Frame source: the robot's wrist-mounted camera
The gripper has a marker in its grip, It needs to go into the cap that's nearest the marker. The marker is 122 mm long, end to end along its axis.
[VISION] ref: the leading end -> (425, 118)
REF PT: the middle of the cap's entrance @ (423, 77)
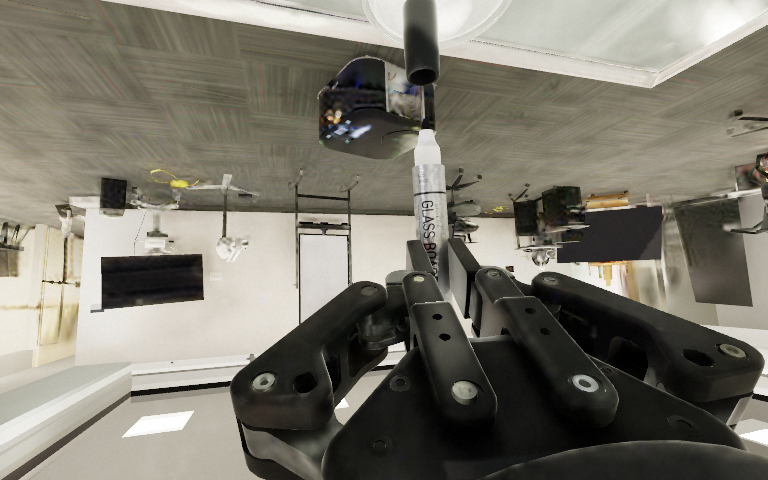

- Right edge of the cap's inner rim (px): (436, 75)
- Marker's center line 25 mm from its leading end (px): (428, 169)
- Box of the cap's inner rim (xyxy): [409, 68, 436, 85]
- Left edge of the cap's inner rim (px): (409, 78)
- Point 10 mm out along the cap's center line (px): (424, 96)
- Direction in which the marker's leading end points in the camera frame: [-0.06, -1.00, 0.03]
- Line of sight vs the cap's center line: 58 degrees
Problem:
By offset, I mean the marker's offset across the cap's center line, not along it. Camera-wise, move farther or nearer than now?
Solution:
Nearer
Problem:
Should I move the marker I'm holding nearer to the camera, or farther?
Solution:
I should move it nearer.
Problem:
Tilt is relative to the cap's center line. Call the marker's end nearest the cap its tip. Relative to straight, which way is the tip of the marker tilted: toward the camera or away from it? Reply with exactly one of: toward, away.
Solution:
toward
